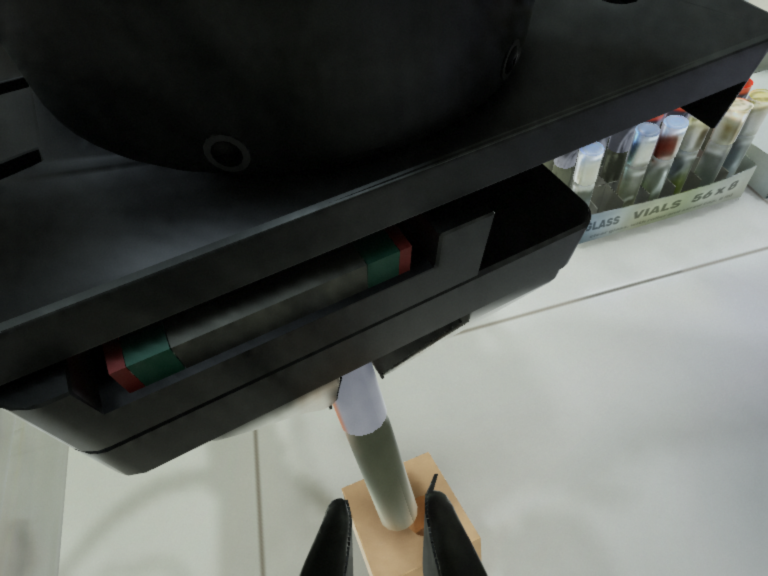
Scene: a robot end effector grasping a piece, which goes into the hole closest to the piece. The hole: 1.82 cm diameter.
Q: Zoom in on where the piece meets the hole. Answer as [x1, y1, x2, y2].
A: [270, 326, 520, 576]
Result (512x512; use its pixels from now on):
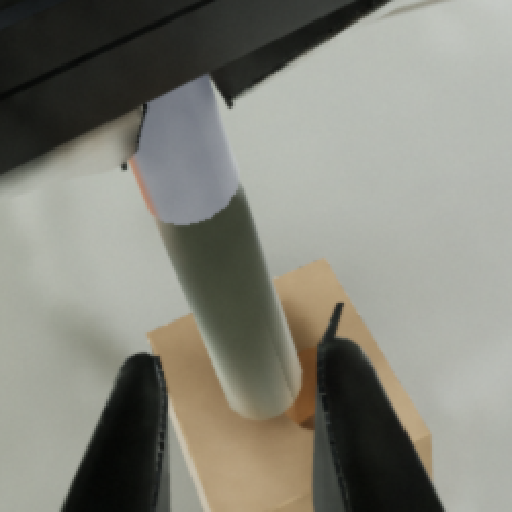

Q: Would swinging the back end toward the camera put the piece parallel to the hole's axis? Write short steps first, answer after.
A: Leading end at (263, 383)
50 mm back along its center line: (197, 202)
If it were straight, that would be at (227, 188)
The difference has a component of 7.7 px toward the camera
At about 4.87 px/mm, that's 7.7 / 4.87 = 1.6 mm
Its back end leans asin(1.6 / 50) = 2° that way, so its leading end points away from the camera
So: No

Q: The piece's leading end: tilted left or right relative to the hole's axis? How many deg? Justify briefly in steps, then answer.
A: Leading end at (263, 383)
50 mm back along its center line: (197, 202)
If it were straight, that would be at (227, 188)
The difference has a component of 31.0 px left
At about 6.48 px/mm, that's 31.0 / 6.48 = 4.8 mm
Its back end leans asin(4.8 / 50) = 6° that way, so its leading end points right
So: 6° right

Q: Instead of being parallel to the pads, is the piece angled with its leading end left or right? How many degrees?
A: 0°

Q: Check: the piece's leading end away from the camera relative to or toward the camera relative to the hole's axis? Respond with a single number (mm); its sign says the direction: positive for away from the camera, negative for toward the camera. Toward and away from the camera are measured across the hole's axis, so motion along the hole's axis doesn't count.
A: -6.3

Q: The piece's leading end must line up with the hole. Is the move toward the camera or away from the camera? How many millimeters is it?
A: 6.3 mm away

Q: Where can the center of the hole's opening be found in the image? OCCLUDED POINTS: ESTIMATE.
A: (323, 387)

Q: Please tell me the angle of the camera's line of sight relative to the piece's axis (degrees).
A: 33

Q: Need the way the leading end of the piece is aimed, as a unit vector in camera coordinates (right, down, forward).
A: [0.22, 0.81, 0.54]

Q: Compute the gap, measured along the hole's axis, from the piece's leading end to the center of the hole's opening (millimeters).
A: 13.7

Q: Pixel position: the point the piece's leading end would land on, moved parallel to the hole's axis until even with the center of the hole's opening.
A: (272, 427)

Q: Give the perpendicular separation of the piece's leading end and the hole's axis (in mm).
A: 12.6
